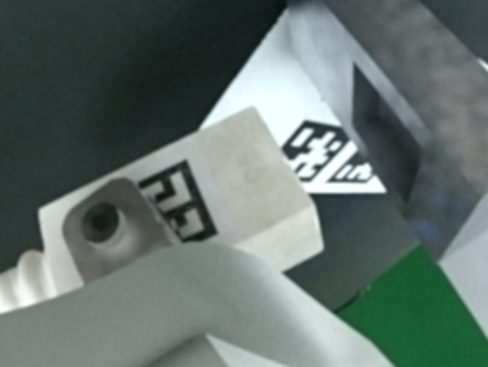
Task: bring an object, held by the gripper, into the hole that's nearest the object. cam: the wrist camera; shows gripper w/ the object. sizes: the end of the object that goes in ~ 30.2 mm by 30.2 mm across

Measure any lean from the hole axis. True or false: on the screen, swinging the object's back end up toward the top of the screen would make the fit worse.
False

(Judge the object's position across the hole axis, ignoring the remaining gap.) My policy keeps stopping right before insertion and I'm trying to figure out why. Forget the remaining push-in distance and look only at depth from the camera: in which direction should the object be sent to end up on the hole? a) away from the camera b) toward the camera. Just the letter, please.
a

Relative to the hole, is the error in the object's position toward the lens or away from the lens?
Toward the lens

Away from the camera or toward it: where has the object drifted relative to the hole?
Toward it
